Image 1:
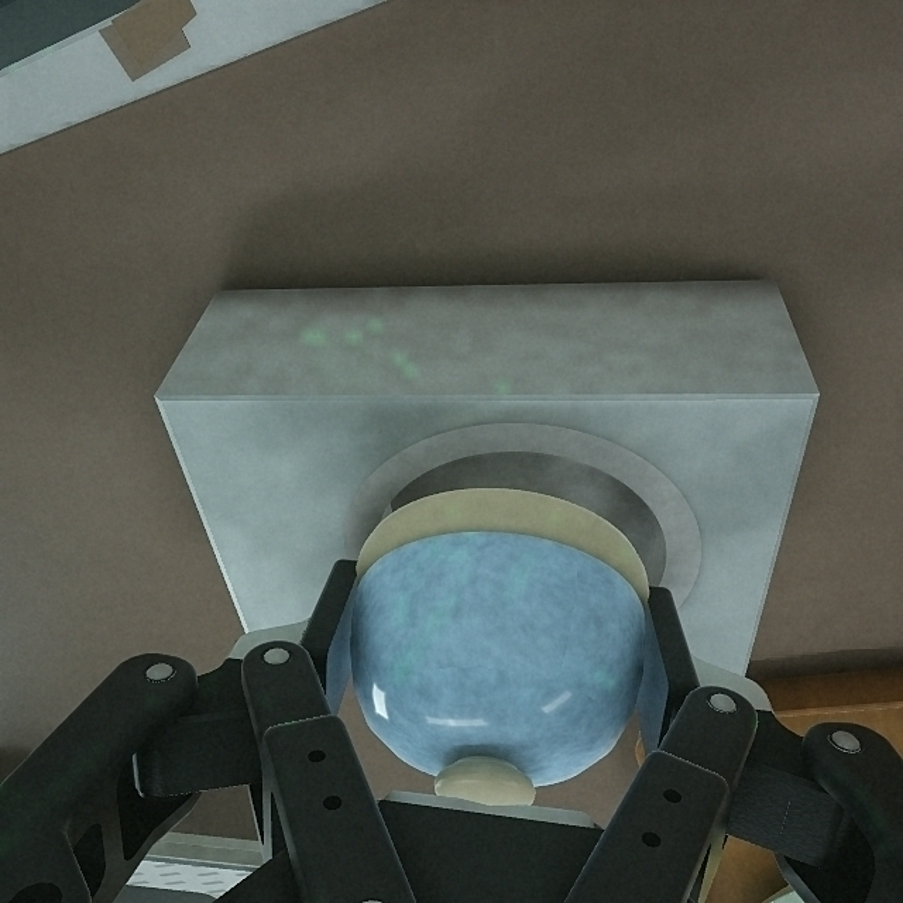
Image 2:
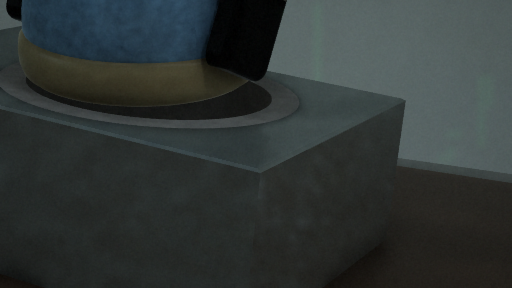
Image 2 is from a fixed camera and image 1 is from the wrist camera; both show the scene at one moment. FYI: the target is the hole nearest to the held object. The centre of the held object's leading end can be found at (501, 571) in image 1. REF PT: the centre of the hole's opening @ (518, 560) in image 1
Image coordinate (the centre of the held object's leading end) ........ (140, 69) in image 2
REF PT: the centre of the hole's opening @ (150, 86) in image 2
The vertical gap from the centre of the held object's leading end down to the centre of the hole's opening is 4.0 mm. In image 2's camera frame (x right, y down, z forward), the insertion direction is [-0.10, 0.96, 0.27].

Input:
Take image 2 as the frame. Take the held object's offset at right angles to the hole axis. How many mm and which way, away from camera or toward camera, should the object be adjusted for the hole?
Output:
2 mm toward the camera.
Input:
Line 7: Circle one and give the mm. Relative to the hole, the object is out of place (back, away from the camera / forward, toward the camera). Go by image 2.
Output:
Back, away from the camera, 2 mm
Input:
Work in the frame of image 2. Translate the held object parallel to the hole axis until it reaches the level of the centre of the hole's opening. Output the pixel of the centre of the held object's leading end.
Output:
(139, 83)
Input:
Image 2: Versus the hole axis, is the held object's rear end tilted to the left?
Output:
yes
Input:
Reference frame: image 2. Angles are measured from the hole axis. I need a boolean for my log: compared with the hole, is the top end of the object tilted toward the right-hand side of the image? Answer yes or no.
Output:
no
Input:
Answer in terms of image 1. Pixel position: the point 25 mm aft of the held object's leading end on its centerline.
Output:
(493, 672)
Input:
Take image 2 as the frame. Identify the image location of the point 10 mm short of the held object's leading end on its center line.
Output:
(140, 34)
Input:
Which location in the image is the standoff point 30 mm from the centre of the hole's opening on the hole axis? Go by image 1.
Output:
(513, 671)
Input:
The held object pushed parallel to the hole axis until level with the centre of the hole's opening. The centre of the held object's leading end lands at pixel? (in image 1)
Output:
(502, 558)
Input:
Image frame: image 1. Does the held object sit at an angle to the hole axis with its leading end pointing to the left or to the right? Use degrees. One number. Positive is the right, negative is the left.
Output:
+1
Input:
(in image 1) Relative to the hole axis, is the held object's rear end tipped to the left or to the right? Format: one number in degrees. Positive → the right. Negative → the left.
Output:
-1
